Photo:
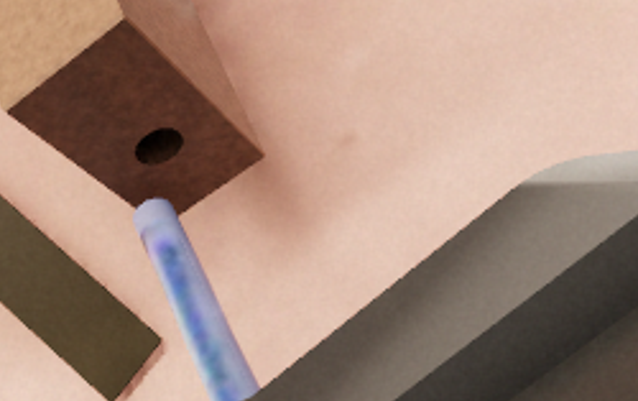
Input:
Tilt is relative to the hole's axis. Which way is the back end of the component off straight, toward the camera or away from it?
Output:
Toward the camera, by 11°.
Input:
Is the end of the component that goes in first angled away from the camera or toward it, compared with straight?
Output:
away
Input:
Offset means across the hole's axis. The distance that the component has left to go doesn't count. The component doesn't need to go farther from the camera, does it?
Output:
No, it doesn't.
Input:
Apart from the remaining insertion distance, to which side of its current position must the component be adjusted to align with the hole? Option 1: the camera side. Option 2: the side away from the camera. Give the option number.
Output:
1
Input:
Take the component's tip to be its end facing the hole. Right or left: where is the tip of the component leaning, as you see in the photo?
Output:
left
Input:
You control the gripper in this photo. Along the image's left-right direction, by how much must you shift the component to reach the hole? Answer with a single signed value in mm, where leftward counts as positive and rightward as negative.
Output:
-5.3 mm
